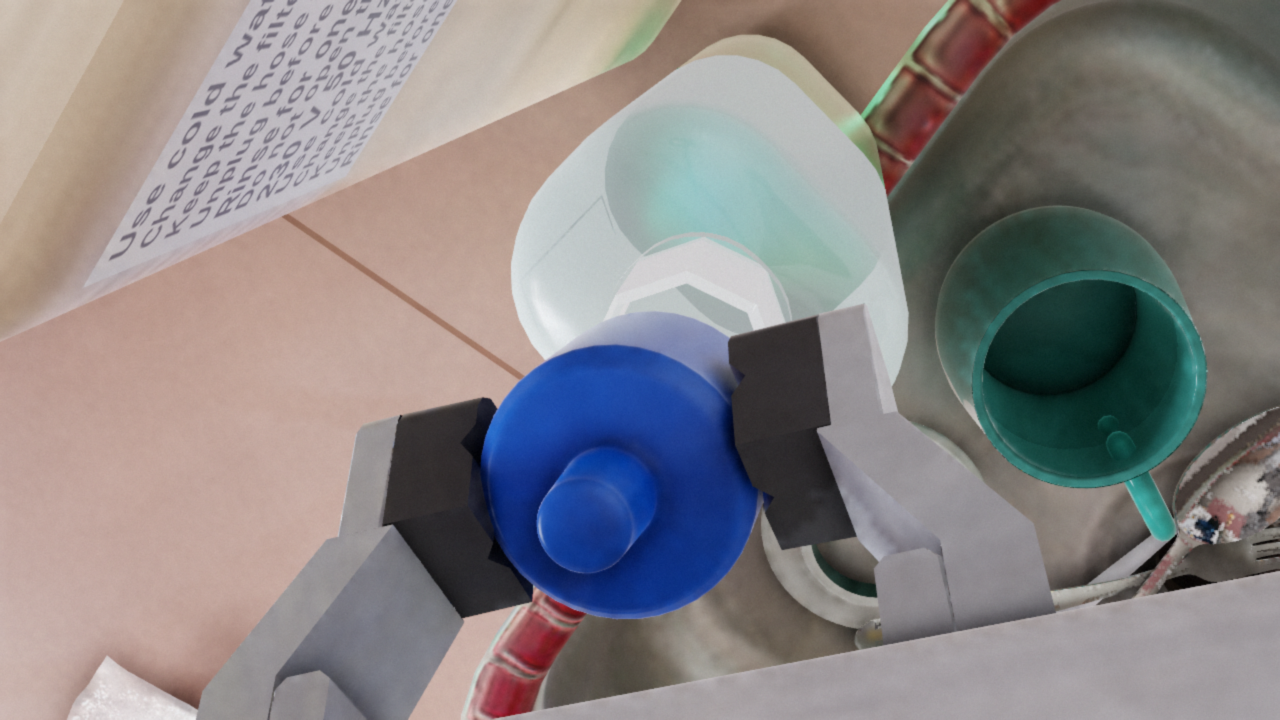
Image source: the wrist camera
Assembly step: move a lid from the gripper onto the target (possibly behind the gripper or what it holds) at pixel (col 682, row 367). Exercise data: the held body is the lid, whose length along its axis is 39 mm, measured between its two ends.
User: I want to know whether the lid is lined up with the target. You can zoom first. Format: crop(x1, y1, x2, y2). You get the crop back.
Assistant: crop(430, 210, 940, 720)
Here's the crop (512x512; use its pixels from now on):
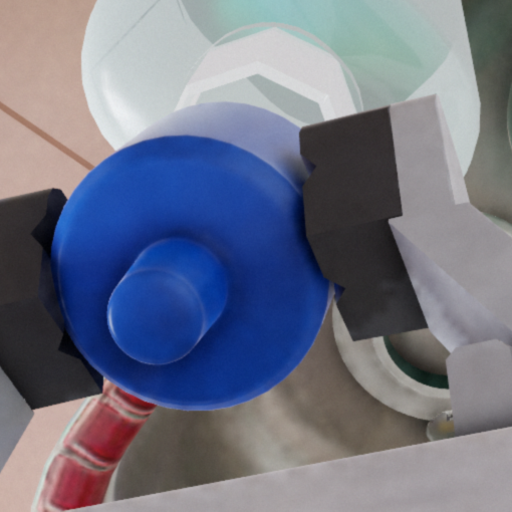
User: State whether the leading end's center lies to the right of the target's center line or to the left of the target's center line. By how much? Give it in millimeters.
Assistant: left, 0.1 mm
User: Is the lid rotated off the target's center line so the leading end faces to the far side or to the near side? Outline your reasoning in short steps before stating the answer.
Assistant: If it were straight, the lid would be seen about 20° from end-on
It's seen about 17° from end-on
Its back end leans 20 - 17 = 3° to the near side, so its leading end points to the far side
Final answer: far side
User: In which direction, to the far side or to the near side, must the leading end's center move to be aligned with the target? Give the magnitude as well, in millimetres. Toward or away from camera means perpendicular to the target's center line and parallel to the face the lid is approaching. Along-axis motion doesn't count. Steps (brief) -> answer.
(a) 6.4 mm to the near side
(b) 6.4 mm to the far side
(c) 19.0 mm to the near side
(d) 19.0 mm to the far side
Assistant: Leading end at [227, 222], target at [253, 158]
Gap along the axis ≈ 6.6 mm
Pushed straight on, it lands at [234, 205]
Its miss has a component of 51.0 px to the far side
Scale that way ≈ 7.91 px/mm
Offset = 51.0 / 7.91 = 6.4 mm
Final answer: a
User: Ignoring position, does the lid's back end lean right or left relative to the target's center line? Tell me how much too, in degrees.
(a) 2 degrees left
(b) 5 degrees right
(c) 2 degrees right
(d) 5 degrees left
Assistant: d
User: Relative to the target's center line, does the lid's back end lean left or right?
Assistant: left
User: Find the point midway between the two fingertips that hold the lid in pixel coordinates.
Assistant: [198, 185]
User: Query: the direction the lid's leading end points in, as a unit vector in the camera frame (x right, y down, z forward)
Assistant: [0.19, -0.19, 0.96]
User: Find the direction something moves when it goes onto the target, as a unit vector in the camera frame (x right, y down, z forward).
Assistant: [0.13, -0.27, 0.95]
